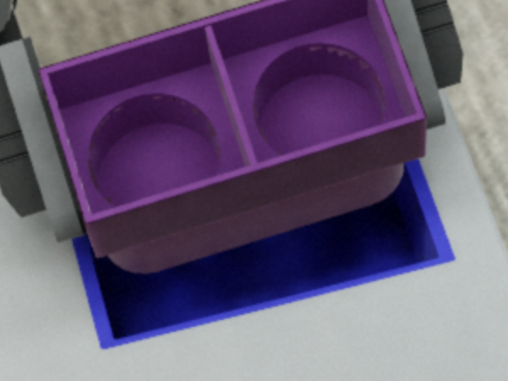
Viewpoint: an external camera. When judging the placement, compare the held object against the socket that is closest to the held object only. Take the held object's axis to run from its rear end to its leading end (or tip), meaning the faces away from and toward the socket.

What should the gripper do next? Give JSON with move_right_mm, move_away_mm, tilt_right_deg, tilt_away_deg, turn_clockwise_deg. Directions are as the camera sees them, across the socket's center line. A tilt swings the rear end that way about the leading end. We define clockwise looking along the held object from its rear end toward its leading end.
{"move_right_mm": 1.5, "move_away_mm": -6.4, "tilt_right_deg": 2, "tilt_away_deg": 11, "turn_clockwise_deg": 2}

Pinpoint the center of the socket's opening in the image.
(255,228)

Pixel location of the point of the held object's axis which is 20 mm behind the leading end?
(237,133)

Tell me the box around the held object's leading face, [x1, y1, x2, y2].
[84, 75, 403, 272]

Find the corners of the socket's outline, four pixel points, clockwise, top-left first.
(75,199), (390,121), (439,258), (114,340)

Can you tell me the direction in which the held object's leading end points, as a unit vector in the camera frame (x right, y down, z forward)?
[0.05, 0.36, 0.93]

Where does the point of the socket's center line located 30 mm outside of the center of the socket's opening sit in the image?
(249,143)

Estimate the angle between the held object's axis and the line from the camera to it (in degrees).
21

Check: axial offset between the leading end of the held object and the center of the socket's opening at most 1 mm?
No

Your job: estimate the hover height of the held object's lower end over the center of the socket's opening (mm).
10

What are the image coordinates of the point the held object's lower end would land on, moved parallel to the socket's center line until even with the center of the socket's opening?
(246,201)

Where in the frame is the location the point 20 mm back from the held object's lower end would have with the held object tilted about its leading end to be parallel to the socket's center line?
(239,114)
